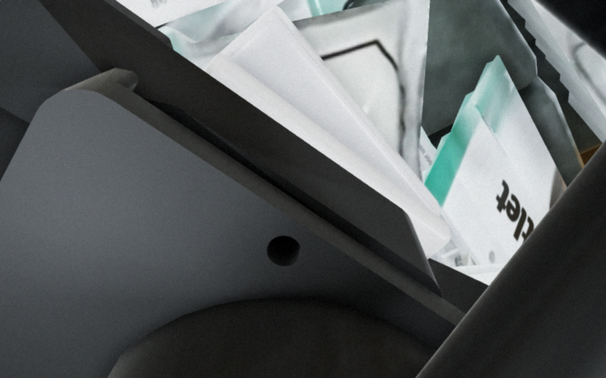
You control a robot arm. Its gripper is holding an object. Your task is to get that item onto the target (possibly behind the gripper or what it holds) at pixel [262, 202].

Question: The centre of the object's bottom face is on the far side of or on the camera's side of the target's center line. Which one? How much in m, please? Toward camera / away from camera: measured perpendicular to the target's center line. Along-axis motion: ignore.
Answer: 0.0087 m to the far side
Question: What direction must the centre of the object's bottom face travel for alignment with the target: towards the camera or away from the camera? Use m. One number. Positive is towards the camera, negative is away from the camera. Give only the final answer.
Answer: 0.0087
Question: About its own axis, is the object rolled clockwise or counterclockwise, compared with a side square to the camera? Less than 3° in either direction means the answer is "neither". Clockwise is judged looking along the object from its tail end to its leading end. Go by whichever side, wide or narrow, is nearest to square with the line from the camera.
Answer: Clockwise
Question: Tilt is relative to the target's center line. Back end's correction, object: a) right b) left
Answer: a
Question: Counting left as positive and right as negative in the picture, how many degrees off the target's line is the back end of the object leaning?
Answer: 5°
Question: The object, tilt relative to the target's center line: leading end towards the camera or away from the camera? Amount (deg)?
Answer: 0°
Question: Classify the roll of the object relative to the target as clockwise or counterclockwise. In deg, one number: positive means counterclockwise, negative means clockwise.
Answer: 13
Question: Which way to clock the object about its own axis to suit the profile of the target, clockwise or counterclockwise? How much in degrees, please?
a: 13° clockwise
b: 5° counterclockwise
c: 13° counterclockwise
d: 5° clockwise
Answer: a
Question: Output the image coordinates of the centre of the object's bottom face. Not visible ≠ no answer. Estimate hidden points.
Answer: (258, 235)
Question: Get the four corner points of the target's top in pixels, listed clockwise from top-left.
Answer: (85, 186), (275, 20), (440, 218), (253, 328)
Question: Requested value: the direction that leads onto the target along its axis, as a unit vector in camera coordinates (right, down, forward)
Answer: [0.05, -0.55, 0.83]
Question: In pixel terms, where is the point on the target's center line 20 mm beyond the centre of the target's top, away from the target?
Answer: (257, 237)
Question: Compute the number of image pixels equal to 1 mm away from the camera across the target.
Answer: 2.5
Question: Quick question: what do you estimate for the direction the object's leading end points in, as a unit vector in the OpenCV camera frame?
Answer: [0.14, -0.53, 0.84]
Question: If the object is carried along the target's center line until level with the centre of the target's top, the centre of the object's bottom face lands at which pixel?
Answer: (260, 223)
